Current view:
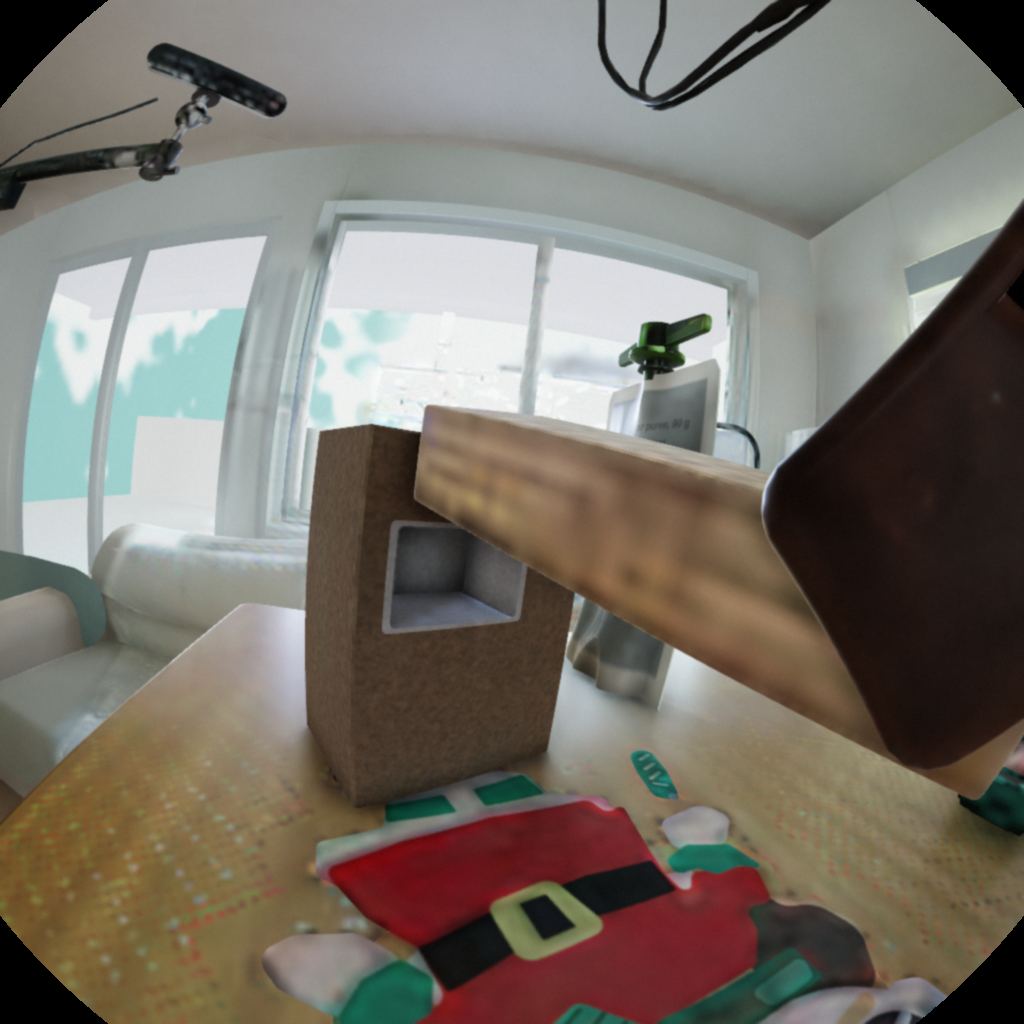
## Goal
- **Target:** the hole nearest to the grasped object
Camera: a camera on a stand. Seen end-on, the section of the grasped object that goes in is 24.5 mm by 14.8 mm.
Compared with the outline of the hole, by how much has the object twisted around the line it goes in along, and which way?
Anticlockwise, 6°.
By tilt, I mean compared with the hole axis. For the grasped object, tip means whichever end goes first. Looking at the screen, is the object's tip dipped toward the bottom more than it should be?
No
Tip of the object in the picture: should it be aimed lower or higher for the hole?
lower
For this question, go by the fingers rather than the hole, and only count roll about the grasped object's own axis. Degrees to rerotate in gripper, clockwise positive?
+5°
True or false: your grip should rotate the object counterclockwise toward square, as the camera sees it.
False
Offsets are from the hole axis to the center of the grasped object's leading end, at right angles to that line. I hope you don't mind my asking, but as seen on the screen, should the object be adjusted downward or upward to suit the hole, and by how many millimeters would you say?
Downward, 21.1 mm
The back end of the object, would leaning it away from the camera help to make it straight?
No
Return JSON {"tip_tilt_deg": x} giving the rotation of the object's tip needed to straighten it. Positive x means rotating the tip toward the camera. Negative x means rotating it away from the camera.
{"tip_tilt_deg": -4}
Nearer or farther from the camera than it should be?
nearer
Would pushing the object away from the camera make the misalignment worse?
No
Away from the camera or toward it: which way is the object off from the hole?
toward
